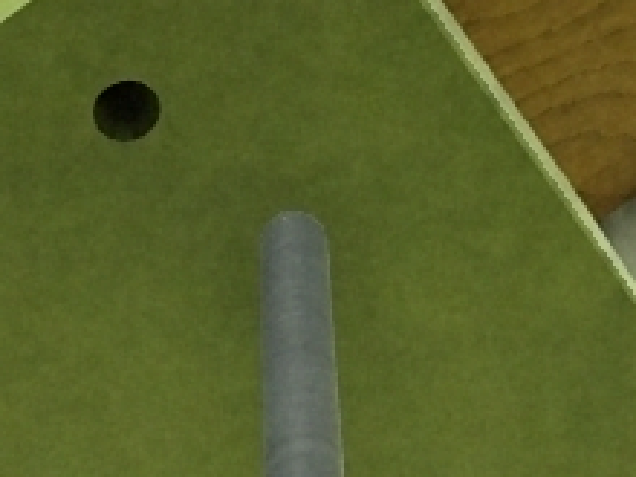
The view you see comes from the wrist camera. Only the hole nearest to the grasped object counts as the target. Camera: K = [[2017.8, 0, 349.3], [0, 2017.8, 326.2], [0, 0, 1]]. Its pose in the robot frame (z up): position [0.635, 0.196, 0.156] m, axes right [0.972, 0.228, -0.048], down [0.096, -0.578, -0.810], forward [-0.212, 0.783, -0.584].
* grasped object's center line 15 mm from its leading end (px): x=298, y=349
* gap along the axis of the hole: 19.4 mm
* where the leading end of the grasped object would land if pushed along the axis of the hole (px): x=234, y=92
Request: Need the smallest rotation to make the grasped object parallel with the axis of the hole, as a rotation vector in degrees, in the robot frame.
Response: [3, 2, 12]
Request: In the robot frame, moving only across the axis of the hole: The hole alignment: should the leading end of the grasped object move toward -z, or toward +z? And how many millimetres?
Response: 0.1 mm -z
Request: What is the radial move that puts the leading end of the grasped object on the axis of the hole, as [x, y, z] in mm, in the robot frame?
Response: [-7.2, -3.7, -0.1]
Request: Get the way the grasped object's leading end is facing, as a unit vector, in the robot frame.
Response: [-0.27, 0.96, -0.06]
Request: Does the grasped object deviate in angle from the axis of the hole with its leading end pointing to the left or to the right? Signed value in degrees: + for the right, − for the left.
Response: 10
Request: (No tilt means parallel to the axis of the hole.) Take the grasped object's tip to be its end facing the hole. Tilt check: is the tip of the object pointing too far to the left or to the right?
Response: right
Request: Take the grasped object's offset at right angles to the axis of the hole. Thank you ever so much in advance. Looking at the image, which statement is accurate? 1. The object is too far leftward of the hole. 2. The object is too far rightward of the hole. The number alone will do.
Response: 2
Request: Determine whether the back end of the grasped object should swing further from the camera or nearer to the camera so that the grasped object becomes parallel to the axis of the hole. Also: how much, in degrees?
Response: 6° further
